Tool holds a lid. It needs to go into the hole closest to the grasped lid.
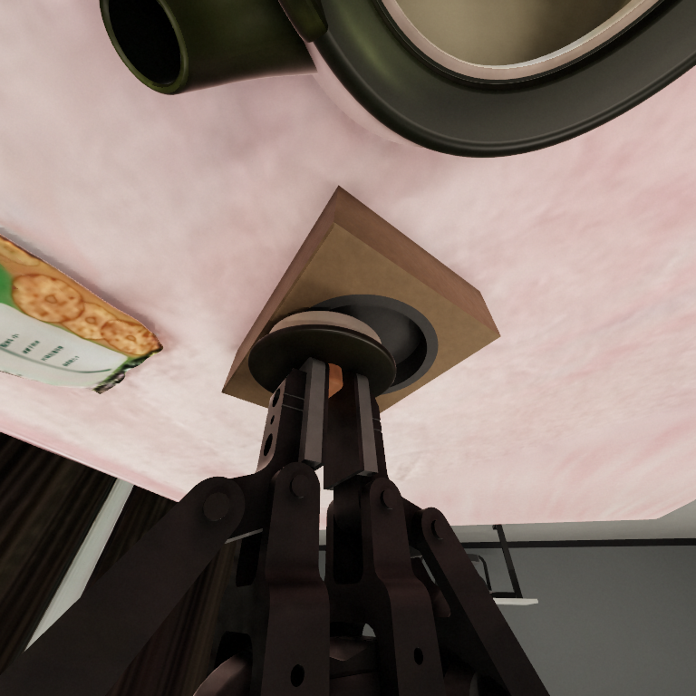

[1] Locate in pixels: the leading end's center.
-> (325, 349)
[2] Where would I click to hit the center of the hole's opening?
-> (360, 355)
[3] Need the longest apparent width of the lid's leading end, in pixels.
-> 115 px
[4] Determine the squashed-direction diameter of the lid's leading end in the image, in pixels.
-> 68 px
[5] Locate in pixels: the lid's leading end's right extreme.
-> (381, 351)
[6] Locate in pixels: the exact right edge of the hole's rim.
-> (425, 358)
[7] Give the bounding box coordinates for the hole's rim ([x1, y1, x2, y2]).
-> [295, 304, 427, 391]
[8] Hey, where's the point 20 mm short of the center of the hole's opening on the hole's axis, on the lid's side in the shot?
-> (360, 391)
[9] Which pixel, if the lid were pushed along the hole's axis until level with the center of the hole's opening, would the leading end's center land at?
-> (326, 342)
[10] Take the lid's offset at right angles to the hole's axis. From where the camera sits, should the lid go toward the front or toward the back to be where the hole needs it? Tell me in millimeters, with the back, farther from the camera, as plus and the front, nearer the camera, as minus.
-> +7.4 mm
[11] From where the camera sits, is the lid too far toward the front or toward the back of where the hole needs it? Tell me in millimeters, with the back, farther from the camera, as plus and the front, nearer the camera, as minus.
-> -7.4 mm
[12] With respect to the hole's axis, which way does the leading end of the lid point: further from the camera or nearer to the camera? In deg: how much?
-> nearer, 6°
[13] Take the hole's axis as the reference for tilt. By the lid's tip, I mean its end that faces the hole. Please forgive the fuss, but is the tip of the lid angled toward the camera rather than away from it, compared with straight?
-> Yes
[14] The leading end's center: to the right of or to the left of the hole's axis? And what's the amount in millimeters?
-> left, 16.0 mm
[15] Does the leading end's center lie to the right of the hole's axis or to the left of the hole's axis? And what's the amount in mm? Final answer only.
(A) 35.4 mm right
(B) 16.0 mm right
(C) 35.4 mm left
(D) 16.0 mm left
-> D
